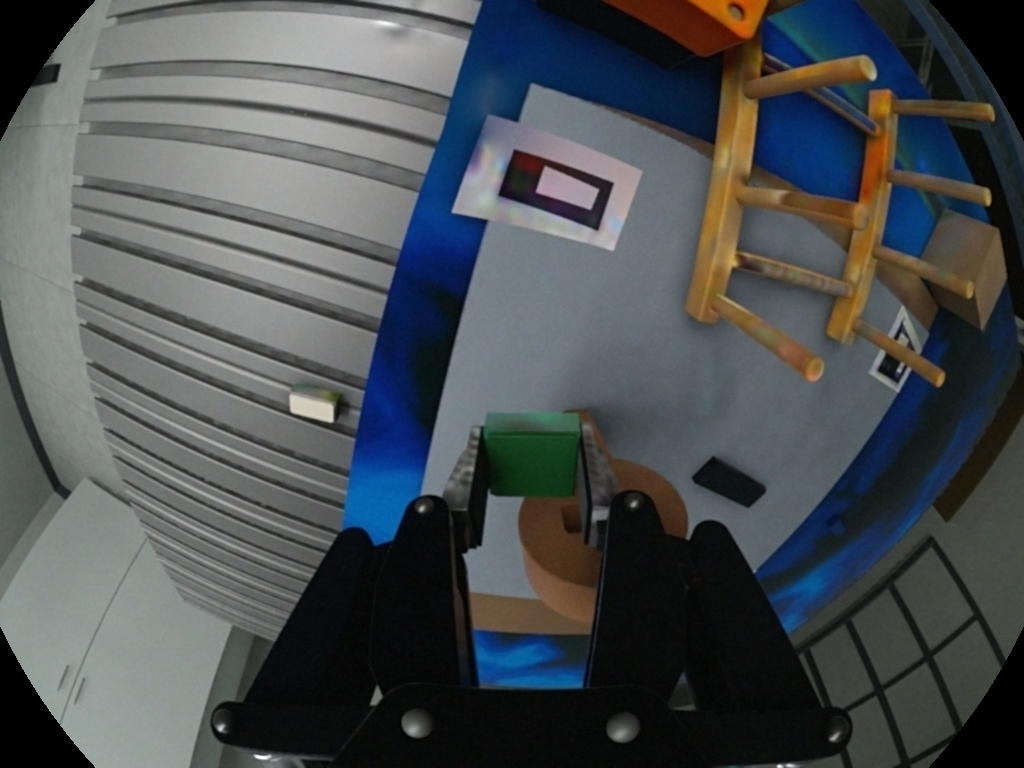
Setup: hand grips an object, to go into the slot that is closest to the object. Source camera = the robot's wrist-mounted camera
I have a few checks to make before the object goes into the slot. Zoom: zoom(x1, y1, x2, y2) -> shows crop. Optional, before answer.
zoom(320, 310, 680, 670)
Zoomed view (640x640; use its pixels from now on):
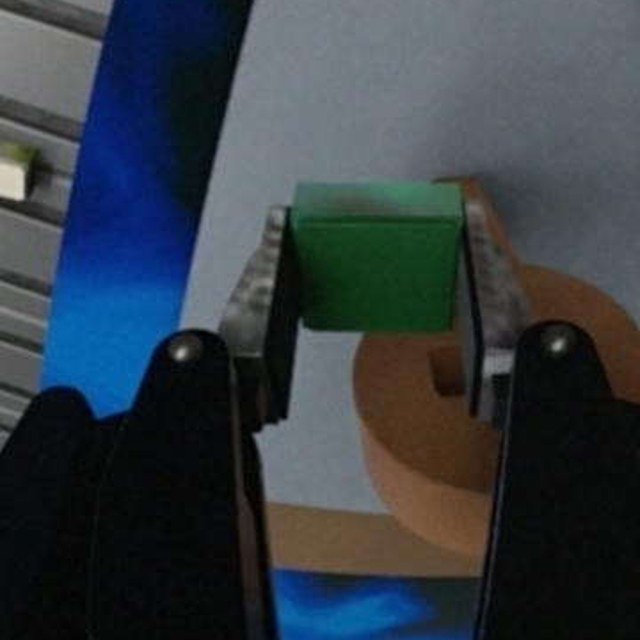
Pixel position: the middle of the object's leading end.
x=377, y=317
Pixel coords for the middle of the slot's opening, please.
x=504, y=363
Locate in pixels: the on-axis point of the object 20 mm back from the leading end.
x=377, y=248
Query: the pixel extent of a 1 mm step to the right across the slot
4.1
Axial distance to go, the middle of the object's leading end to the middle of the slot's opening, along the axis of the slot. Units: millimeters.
23.5 mm
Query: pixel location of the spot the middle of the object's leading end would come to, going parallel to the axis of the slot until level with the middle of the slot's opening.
x=384, y=383
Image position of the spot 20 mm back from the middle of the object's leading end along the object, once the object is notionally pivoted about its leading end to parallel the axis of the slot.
x=369, y=247
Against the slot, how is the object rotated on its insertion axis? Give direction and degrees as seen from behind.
Clockwise 6°
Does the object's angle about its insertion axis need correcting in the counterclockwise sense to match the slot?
Yes.
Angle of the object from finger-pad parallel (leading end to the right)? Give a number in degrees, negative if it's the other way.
-2
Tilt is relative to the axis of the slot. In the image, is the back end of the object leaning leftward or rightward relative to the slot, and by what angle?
Rightward, 4°
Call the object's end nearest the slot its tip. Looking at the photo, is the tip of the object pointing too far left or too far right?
It's pointing too far left.
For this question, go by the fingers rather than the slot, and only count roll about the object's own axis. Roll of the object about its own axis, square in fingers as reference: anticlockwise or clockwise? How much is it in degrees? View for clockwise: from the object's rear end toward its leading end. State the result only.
1° clockwise
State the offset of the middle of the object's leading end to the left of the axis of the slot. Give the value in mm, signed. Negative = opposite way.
28.8
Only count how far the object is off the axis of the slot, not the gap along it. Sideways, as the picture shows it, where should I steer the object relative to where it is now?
Further right
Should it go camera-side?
No.
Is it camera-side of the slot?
Yes.
